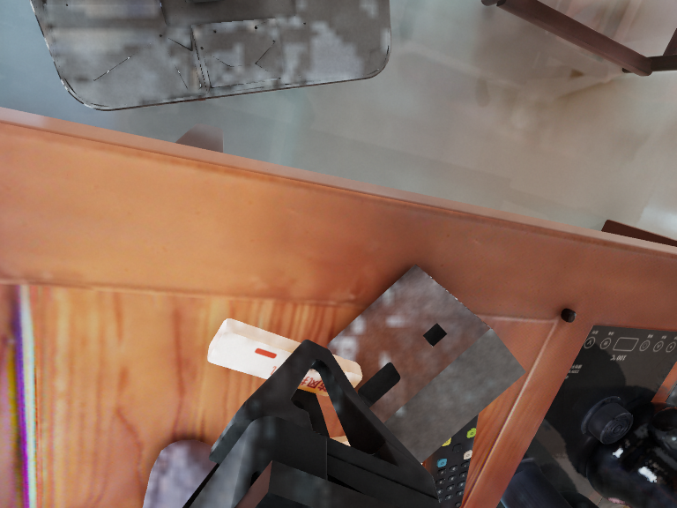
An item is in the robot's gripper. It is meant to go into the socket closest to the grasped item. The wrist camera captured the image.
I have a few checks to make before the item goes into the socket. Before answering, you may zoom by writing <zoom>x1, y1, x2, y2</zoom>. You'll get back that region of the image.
<zoom>230, 240, 460, 470</zoom>
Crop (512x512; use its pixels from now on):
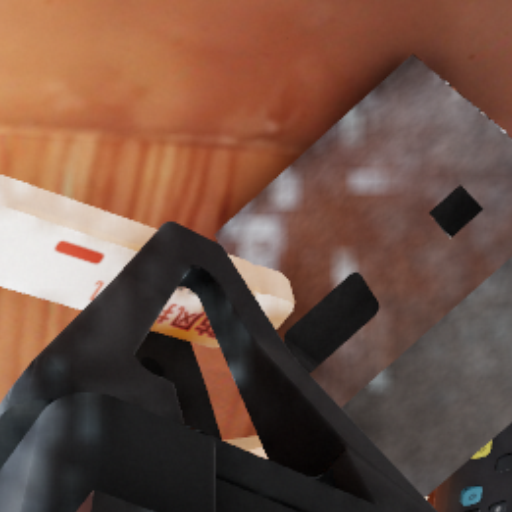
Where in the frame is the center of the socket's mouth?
x=330, y=322
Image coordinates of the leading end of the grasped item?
x=272, y=317
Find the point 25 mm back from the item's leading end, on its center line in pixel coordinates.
x=178, y=287
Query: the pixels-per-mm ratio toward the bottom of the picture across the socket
4.6
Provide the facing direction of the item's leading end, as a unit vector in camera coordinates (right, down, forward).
[0.83, 0.40, 0.39]
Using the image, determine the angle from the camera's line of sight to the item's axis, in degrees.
57.6
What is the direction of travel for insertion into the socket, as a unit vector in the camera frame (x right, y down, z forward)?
[0.62, 0.63, 0.46]
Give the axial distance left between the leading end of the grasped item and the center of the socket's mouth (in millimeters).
5.6
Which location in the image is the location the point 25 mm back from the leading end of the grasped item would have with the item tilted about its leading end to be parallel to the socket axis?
x=202, y=263
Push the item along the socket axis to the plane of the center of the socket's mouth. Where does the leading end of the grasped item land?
x=286, y=329
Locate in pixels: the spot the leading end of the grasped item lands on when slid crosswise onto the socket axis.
x=315, y=311
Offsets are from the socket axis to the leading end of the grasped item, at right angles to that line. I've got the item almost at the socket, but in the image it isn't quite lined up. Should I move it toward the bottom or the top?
top
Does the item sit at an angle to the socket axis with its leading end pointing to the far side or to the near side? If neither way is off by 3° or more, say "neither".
Near side
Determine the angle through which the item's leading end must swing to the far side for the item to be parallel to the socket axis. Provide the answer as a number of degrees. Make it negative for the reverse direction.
7.8
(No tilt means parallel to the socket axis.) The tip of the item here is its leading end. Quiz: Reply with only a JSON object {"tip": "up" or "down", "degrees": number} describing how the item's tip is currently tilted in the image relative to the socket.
{"tip": "up", "degrees": 16.6}
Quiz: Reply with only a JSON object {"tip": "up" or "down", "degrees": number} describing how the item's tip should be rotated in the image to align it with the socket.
{"tip": "down", "degrees": 16.6}
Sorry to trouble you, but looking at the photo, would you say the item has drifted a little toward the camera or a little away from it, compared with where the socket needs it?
away
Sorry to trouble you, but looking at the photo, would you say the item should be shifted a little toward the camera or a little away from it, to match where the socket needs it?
toward
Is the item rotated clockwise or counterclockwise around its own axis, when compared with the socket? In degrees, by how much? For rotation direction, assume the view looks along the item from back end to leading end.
8.9° clockwise
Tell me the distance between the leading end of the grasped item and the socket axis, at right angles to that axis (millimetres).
12.3
